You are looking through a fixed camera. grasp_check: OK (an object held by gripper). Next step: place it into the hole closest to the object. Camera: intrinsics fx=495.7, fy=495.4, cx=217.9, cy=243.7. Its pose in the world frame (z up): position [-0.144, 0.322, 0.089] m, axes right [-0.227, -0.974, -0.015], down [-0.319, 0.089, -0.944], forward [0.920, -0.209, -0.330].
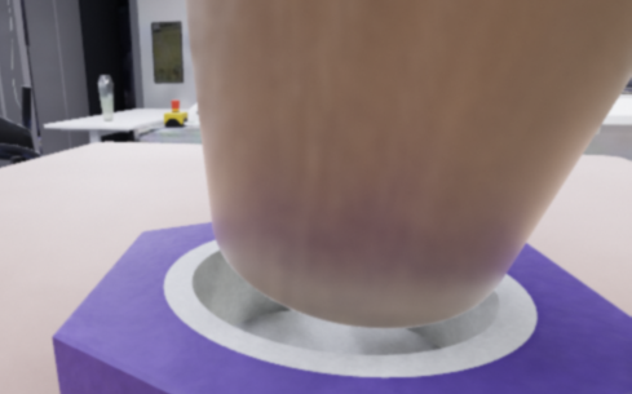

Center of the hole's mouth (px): (336, 277)
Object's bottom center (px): (351, 224)
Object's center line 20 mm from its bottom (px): (366, 150)
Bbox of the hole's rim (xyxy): [192, 232, 498, 354]
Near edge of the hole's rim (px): (328, 352)
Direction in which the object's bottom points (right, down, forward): [0.02, 0.76, 0.65]
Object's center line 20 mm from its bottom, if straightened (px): (358, 139)
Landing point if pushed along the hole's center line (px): (347, 276)

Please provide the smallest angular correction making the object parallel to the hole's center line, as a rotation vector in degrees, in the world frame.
[5, 21, 0]

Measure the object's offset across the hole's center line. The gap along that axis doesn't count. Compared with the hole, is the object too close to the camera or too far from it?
Too far

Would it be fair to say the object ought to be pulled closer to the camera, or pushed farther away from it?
pulled

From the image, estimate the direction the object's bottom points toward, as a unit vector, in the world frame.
[0.35, -0.09, -0.93]

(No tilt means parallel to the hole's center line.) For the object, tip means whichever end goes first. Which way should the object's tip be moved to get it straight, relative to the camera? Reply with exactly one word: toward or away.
toward

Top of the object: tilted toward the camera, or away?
Toward

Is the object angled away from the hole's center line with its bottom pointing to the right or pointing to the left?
Left

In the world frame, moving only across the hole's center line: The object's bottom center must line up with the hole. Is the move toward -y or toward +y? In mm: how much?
3.1 mm +y

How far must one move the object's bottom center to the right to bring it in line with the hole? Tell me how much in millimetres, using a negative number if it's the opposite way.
-2.8

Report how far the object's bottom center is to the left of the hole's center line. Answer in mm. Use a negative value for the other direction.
-2.8

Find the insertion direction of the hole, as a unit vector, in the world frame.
[0.00, 0.00, -1.00]
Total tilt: 21°
